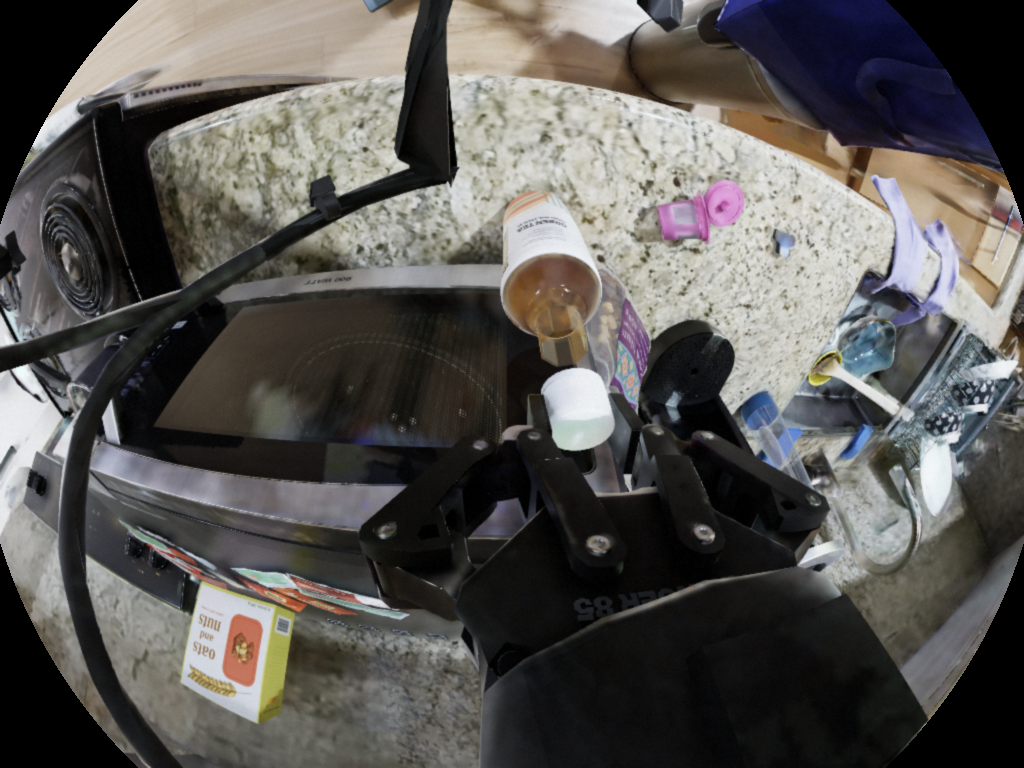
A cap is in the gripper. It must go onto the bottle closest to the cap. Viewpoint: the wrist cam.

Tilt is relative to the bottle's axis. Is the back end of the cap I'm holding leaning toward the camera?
No.
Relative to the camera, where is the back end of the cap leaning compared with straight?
Away from the camera
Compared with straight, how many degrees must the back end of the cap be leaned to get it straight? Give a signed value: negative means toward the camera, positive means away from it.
-3.4°
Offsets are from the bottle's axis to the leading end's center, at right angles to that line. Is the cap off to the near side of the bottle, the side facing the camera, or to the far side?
far
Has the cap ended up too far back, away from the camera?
Yes
